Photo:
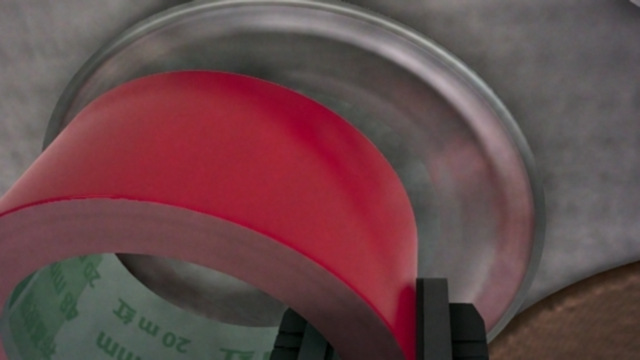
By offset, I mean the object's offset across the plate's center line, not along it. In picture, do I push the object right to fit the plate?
Yes
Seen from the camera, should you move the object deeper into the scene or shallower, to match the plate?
Deeper
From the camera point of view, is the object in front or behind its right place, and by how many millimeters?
In front, 1.0 mm
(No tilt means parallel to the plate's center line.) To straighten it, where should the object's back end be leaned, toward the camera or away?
It should be leaned toward the camera.
